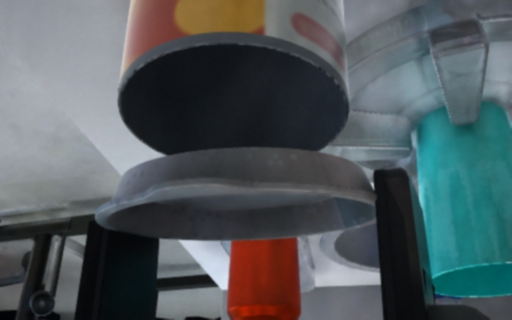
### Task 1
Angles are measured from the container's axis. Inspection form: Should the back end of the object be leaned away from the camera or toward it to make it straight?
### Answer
The back end should be leaned 12.0° toward the camera.
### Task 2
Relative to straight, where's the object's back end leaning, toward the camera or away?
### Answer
It's leaning away from the camera.
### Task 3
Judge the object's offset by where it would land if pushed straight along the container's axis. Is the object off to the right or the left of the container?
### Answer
It's off to the right.
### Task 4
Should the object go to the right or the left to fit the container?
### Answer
It should go to the left.
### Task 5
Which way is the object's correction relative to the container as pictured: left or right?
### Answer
Left
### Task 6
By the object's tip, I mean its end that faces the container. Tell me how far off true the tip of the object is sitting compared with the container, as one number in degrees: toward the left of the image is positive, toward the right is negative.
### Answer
3.0°
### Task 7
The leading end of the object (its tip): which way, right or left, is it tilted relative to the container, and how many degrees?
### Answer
Left, 3.0°
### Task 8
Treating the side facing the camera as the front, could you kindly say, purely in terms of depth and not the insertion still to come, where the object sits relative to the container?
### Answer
In front of it
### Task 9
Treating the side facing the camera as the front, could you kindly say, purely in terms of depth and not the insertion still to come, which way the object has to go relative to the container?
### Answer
Toward the back
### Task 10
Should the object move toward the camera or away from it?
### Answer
away
